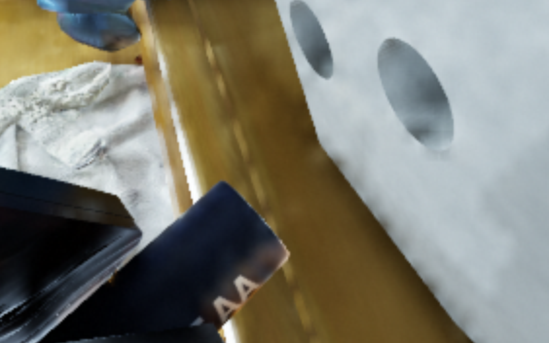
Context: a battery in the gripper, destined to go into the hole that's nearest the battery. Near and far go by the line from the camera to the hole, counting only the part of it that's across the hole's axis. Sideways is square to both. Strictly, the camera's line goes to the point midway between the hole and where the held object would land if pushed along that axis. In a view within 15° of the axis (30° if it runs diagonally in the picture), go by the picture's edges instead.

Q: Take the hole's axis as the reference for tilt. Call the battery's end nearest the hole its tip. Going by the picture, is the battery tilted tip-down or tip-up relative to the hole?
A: tip-up

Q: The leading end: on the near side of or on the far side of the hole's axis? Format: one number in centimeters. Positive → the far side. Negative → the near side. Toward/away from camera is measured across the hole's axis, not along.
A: 0.2

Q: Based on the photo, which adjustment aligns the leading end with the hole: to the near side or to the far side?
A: near side
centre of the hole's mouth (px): (412, 94)
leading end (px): (257, 215)
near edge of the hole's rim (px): (438, 78)
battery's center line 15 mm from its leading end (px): (162, 306)
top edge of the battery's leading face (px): (223, 177)
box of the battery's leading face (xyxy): [223, 177, 292, 254]
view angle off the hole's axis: 64.1°
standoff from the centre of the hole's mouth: 2.9 cm
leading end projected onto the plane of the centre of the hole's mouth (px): (421, 120)
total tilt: 14.9°
